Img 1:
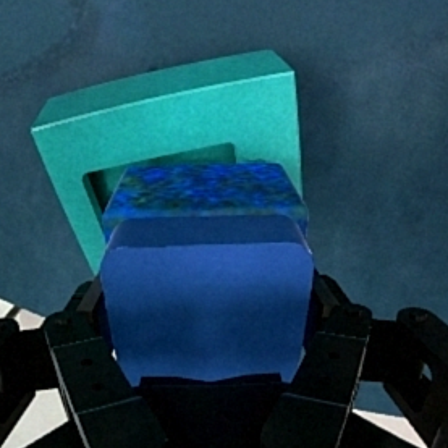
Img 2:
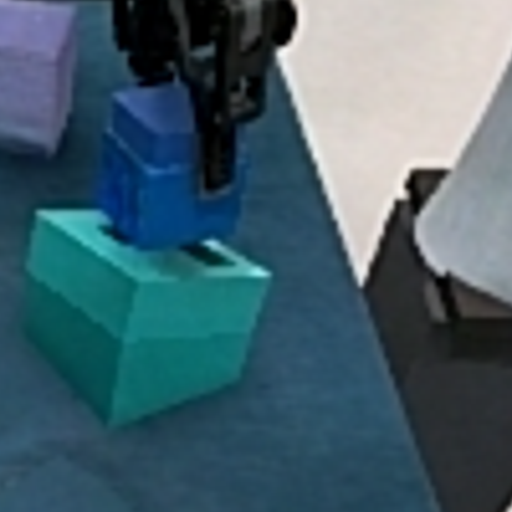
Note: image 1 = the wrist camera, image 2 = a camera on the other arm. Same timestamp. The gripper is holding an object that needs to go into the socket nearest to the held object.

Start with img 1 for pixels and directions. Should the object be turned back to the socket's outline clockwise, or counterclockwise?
counterclockwise
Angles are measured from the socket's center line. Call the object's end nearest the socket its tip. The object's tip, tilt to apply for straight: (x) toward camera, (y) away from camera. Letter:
x
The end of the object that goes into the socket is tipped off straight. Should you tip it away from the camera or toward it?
toward
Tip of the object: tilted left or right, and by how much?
Right by 4°
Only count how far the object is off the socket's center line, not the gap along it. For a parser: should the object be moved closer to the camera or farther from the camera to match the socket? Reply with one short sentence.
It should be moved closer to the camera.
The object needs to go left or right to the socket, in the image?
Left
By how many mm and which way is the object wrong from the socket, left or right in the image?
13.1 mm right
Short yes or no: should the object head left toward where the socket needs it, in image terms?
Yes
